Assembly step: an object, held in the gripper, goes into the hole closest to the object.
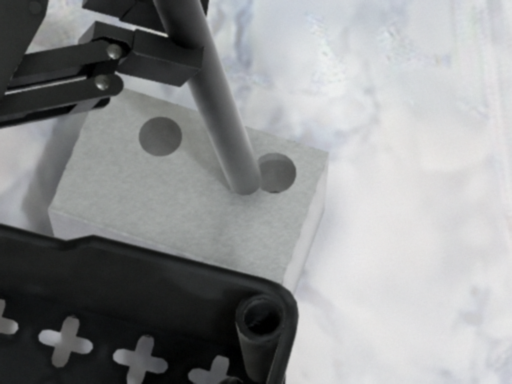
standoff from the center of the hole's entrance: 4.2 mm
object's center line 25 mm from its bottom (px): (235, 155)
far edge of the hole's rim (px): (274, 152)
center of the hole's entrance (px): (274, 172)
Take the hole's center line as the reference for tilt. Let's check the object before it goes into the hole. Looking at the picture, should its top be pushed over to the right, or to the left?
Right
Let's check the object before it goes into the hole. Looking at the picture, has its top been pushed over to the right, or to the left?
Left
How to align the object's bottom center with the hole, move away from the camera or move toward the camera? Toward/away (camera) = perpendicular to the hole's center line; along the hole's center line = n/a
away
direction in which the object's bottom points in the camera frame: [0.12, 0.33, 0.94]
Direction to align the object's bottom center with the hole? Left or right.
right
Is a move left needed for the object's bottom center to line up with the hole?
no
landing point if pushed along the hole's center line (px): (245, 184)
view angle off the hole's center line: 23°
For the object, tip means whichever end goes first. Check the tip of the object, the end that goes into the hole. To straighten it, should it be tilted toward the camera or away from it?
Toward the camera
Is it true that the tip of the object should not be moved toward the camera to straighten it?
No
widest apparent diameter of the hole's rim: 44 px
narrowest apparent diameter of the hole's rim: 40 px
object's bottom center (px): (245, 180)
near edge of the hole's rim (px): (274, 193)
